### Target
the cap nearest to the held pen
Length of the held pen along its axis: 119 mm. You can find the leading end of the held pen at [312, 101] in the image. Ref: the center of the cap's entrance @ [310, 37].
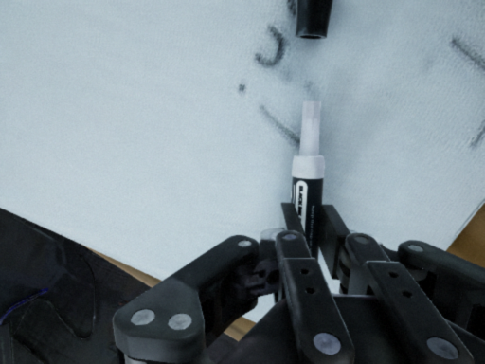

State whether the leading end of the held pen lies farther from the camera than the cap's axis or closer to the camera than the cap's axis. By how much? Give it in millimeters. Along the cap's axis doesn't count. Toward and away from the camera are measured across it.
Unclear from this view: somewhere between 5.0 mm closer and 9.0 mm farther. I'd look again from closer, or from another side.
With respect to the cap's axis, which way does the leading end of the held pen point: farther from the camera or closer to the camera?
farther
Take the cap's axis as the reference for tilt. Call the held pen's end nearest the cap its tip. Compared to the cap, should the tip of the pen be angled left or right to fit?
Right.
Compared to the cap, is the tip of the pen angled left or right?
Left.
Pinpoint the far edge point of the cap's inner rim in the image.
[310, 38]
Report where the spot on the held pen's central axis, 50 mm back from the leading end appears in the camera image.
[306, 197]
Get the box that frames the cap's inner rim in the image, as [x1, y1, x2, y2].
[300, 35, 321, 38]
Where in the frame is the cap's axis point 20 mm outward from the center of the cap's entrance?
[305, 80]
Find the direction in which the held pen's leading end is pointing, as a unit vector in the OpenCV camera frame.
[0.02, -0.98, -0.18]
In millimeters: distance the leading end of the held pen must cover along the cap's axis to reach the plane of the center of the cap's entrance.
30.3 mm
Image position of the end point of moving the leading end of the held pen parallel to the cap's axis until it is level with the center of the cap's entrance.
[320, 36]
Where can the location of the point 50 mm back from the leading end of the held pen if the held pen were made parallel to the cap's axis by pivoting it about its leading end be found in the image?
[299, 194]
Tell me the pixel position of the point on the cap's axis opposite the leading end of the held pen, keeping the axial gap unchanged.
[302, 100]
